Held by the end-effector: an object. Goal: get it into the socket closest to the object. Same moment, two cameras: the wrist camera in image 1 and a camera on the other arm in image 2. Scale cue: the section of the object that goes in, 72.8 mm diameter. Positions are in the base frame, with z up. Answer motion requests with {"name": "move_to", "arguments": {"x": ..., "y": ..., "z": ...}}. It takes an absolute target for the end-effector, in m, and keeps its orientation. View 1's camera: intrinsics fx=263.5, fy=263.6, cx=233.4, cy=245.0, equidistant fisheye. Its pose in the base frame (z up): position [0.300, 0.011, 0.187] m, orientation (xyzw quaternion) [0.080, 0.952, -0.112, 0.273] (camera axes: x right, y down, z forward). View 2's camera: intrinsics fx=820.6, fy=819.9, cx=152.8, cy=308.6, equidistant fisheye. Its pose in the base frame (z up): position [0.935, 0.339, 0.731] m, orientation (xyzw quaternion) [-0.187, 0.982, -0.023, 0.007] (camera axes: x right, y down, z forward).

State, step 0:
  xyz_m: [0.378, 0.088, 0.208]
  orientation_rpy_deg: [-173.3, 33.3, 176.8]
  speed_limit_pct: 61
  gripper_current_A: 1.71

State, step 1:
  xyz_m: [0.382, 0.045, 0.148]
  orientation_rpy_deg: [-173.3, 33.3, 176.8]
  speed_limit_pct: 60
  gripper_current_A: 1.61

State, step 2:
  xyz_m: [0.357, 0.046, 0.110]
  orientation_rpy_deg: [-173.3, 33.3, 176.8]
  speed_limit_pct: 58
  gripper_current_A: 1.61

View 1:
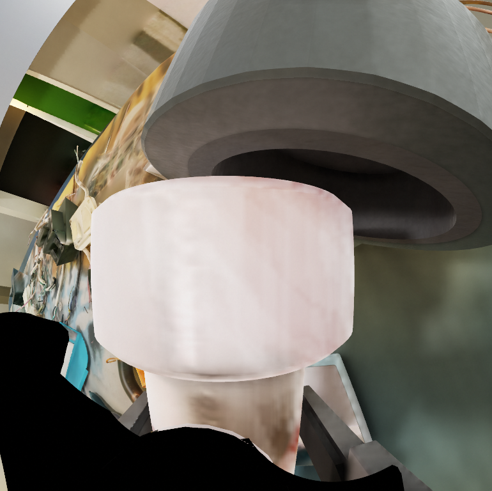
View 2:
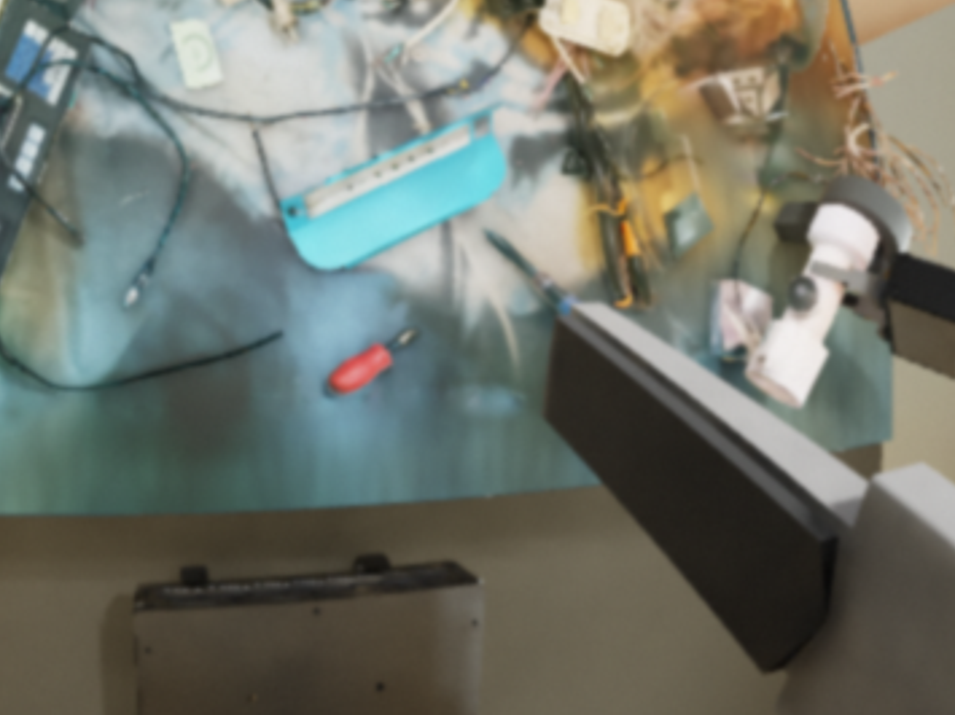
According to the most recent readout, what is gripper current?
1.61 A

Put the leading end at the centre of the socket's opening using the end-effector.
{"name": "move_to", "arguments": {"x": 0.328, "y": 0.049, "z": 0.094}}

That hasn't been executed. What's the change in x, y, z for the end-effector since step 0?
[-0.021, -0.042, -0.098]

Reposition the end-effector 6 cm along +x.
{"name": "move_to", "arguments": {"x": 0.417, "y": 0.046, "z": 0.110}}
